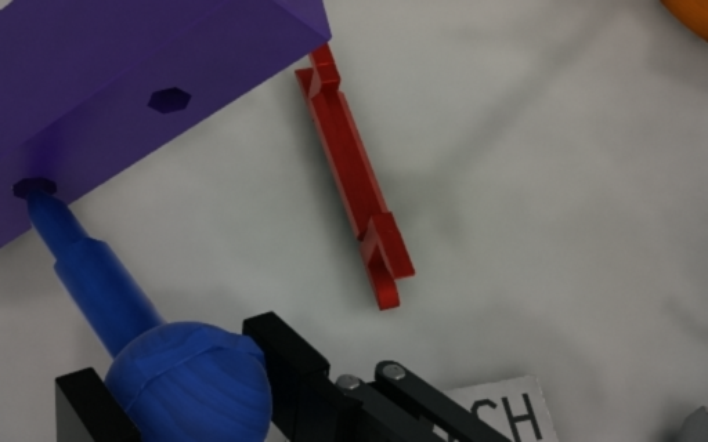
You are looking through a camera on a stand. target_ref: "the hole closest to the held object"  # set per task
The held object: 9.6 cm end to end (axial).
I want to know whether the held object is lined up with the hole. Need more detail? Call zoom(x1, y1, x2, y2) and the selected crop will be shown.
zoom(0, 110, 190, 300)
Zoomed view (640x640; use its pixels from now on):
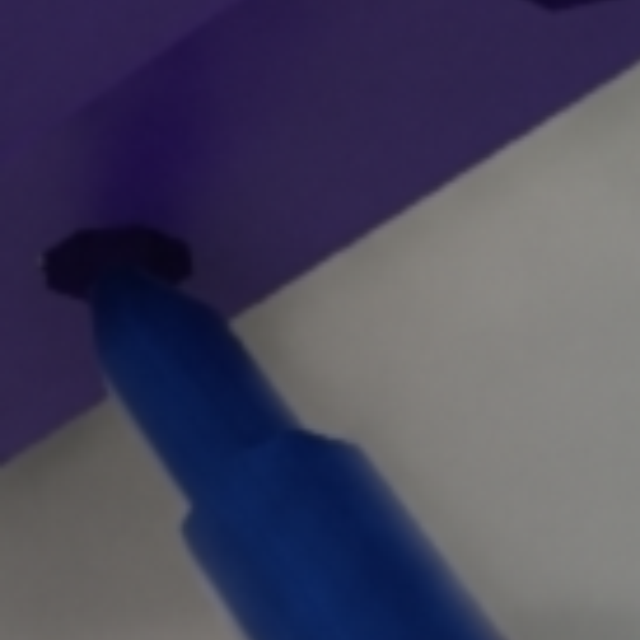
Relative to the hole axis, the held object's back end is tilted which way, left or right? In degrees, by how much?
Right, 19°
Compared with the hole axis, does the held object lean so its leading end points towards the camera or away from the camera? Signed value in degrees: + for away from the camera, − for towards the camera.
+23
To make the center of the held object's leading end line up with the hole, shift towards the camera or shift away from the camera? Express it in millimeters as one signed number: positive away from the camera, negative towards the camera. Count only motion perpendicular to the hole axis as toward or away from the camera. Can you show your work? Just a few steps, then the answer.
Leading end at x=116, y=287, hole at x=116, y=265
Gap along the axis ≈ 0.9 mm
Pushed straight in, it lands at x=115, y=276
Its miss has a component of 11.2 px away from the camera
Scale that way ≈ 7.21 px/mm
Offset = 11.2 / 7.21 = 1.6 mm
So: -1.6
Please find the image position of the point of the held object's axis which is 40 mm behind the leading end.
x=348, y=611
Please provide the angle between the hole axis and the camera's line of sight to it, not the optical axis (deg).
58°
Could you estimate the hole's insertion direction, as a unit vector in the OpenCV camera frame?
[-0.21, -0.86, 0.46]
